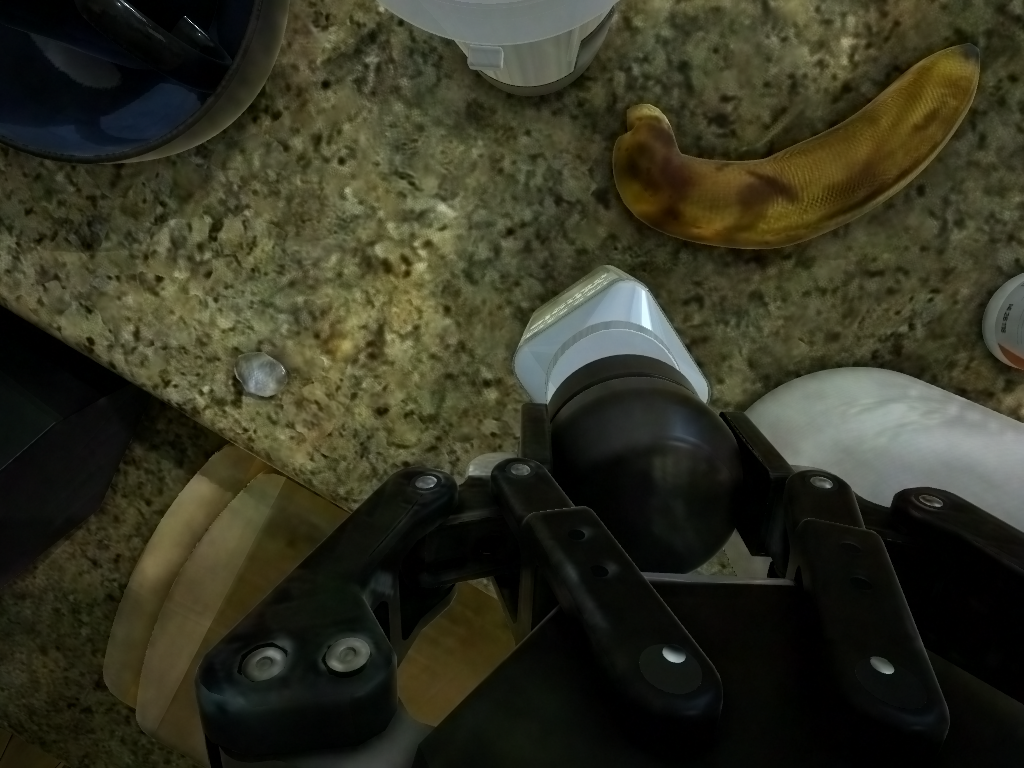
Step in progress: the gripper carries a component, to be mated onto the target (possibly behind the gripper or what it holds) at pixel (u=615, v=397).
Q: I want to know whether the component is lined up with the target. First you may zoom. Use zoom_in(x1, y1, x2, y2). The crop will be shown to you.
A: zoom_in(450, 290, 740, 580)
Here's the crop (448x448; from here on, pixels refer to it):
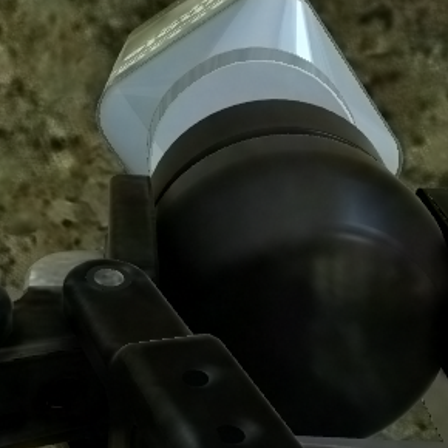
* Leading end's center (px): (265, 210)
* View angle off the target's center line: 16°
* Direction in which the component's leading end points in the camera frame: [0.02, -0.45, 0.89]
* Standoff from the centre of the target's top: 7 mm
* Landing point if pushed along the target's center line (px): (262, 200)
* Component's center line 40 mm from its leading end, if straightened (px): (289, 291)

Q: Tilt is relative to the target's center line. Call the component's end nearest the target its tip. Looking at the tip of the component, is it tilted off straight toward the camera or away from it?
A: Toward

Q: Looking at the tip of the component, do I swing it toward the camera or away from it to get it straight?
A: Away

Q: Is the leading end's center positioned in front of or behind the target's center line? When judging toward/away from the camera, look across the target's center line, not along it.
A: Behind

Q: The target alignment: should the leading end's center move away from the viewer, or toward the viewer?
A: Toward
